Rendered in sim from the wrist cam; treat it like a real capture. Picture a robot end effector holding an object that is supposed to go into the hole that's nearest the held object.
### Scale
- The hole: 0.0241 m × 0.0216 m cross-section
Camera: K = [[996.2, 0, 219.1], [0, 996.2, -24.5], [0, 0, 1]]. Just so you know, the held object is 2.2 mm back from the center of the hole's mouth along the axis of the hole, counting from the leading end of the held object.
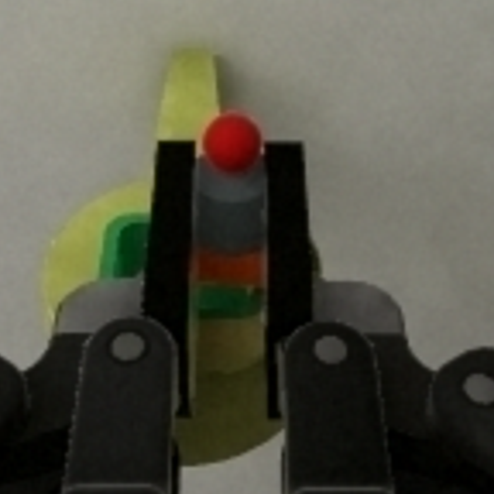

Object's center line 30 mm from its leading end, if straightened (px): (235, 115)
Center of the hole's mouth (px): (182, 263)
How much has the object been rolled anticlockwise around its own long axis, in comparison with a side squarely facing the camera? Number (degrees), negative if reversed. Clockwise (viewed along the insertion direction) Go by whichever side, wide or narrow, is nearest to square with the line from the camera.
-6
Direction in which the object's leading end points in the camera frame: [0.01, 0.86, 0.52]
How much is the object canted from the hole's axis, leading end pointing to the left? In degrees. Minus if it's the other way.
-1
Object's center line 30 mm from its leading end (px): (232, 123)
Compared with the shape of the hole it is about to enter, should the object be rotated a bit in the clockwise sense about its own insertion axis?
No
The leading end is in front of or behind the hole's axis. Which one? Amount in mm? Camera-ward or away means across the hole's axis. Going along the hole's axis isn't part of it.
In front, 0.7 mm
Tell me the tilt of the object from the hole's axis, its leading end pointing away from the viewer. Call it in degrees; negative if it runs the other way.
+4
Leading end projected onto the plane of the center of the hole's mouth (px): (233, 265)
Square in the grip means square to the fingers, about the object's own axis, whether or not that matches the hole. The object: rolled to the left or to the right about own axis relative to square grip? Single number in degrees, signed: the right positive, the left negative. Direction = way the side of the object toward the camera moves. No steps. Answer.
-6
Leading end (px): (233, 256)
